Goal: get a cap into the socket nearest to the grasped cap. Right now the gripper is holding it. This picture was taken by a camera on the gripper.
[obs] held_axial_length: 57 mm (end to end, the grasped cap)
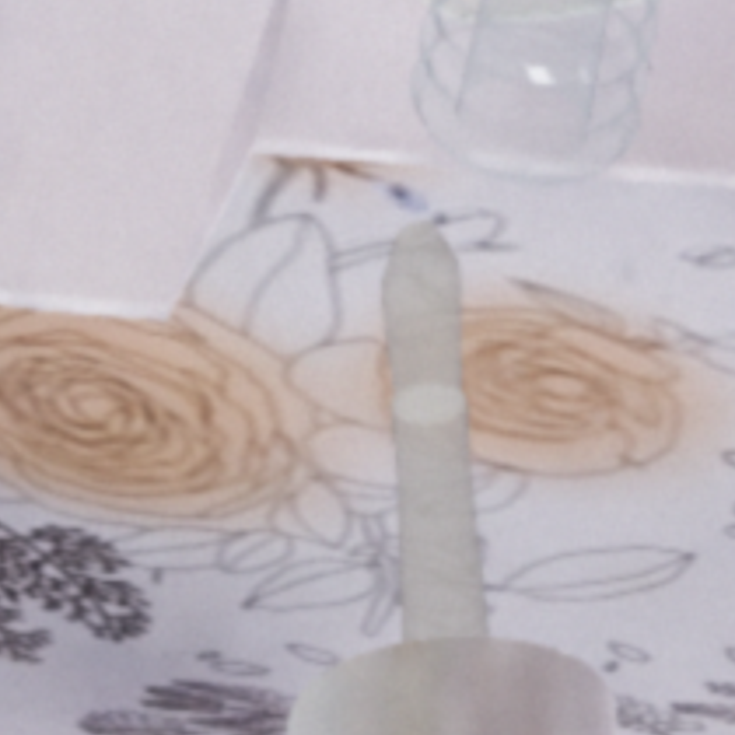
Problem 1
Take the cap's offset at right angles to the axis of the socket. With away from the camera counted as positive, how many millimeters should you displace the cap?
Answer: -4.9 mm

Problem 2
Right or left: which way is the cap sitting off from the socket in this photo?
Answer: left

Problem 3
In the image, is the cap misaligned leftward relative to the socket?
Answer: Yes

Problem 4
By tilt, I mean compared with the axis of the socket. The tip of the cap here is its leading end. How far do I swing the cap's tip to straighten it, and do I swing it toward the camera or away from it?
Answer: 3°, toward the camera

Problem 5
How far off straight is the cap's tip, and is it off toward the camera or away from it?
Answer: 3°, away from the camera

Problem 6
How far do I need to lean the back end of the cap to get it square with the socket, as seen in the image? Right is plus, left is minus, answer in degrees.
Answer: -13°
